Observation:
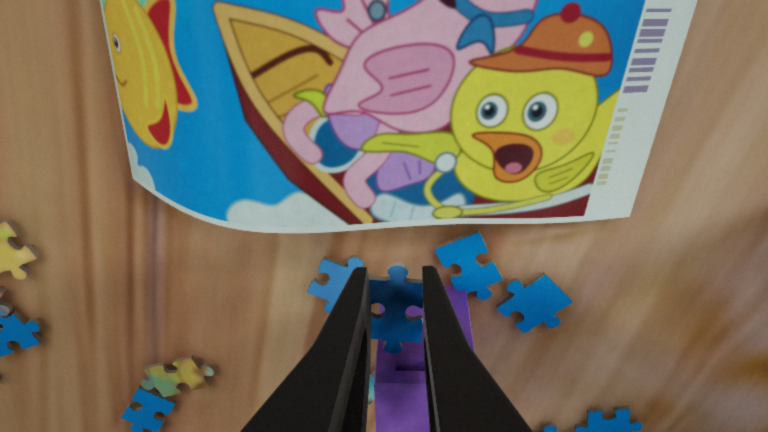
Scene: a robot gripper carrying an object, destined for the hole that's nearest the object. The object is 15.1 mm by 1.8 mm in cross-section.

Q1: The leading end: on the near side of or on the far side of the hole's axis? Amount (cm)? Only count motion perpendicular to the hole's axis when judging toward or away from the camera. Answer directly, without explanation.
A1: 0.33 cm to the far side

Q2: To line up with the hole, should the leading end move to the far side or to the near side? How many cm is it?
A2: 0.33 cm to the near side

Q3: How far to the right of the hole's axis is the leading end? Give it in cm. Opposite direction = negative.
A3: -0.94

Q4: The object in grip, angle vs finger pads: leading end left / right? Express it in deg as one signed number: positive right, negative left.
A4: -5.5
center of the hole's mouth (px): [426, 365]
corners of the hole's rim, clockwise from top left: [395, 360], [457, 360], [458, 371], [394, 370]
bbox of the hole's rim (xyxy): [394, 360, 458, 371]
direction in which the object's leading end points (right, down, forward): [-0.04, 0.86, 0.51]
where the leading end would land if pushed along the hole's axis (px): [392, 356]
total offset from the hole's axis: 1.00 cm
